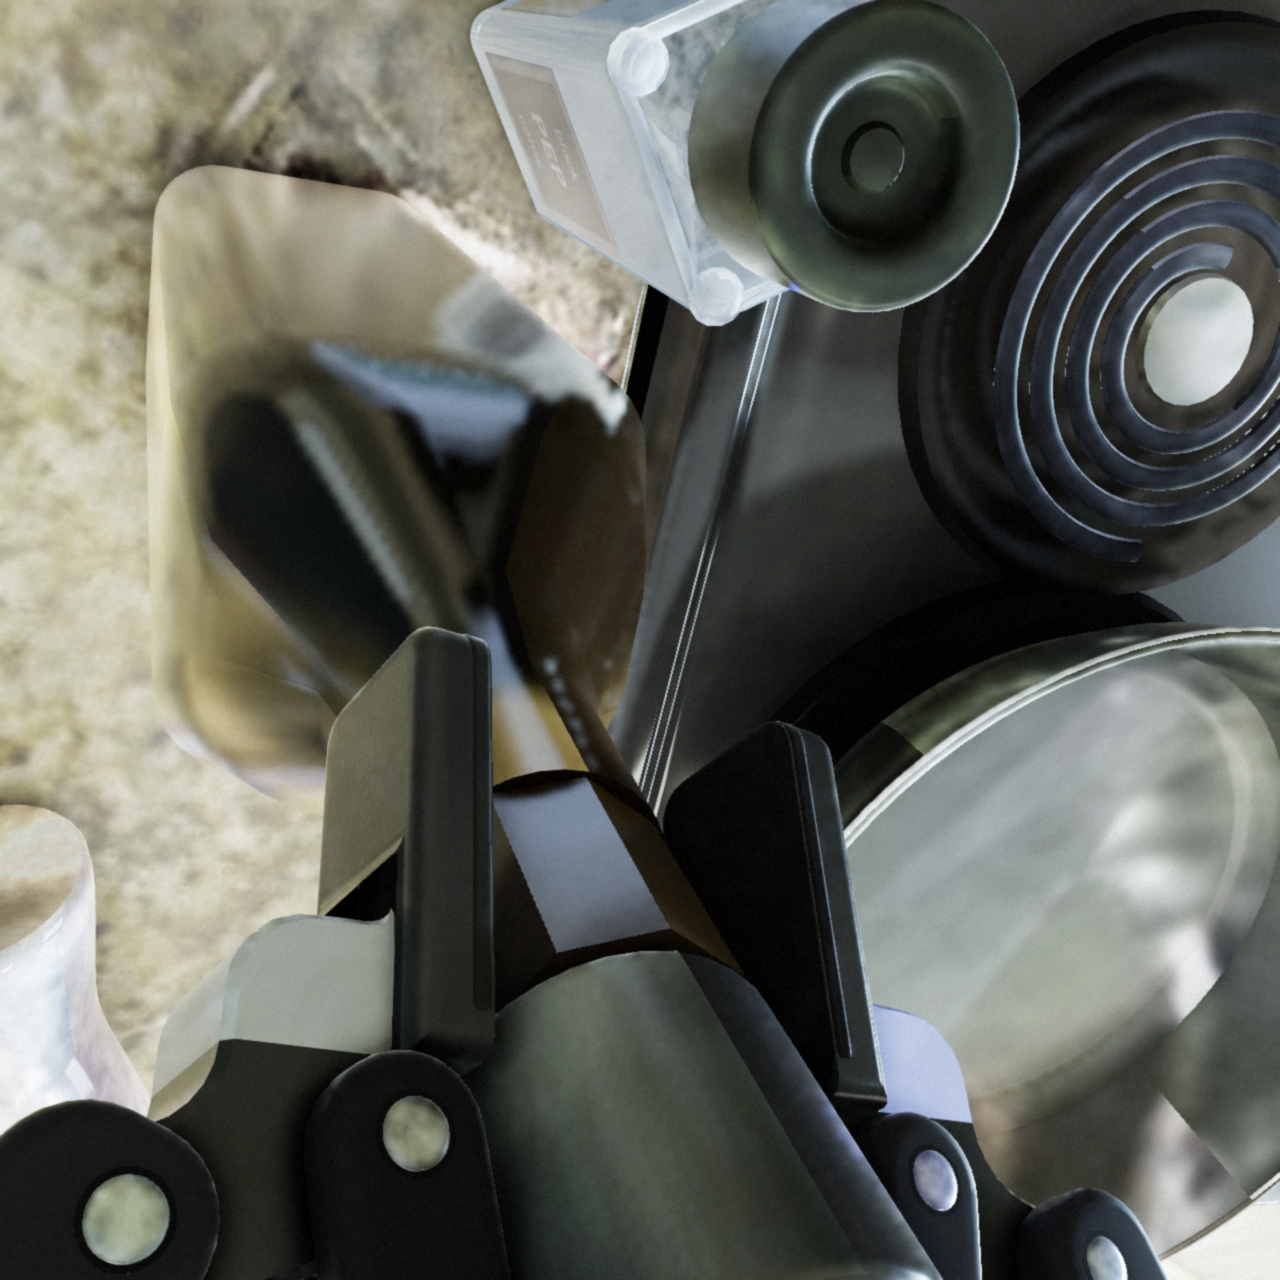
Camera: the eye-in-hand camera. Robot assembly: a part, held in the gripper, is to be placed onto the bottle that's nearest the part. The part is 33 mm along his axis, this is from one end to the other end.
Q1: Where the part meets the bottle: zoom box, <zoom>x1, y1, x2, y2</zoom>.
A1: <zoom>290, 650, 920, 1280</zoom>
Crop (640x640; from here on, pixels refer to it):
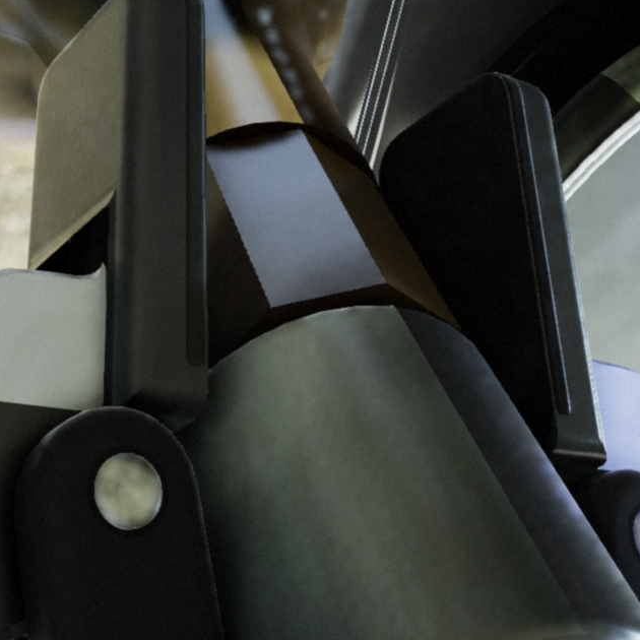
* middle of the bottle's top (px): (331, 406)
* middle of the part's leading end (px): (318, 444)
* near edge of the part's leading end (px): (264, 321)
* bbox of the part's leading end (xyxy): [137, 296, 486, 580]
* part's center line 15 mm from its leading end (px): (384, 590)
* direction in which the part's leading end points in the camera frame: [-0.35, -0.45, 0.82]
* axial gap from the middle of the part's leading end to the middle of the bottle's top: 3.1 mm
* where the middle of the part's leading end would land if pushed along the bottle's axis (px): (307, 419)

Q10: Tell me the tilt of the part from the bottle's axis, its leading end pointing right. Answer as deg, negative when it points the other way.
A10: -1.5

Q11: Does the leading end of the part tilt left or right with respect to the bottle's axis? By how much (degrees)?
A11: left, 1.5°

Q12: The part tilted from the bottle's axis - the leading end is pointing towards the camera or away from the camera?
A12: towards

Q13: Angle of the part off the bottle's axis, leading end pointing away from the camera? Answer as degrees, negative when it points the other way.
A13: -3.1
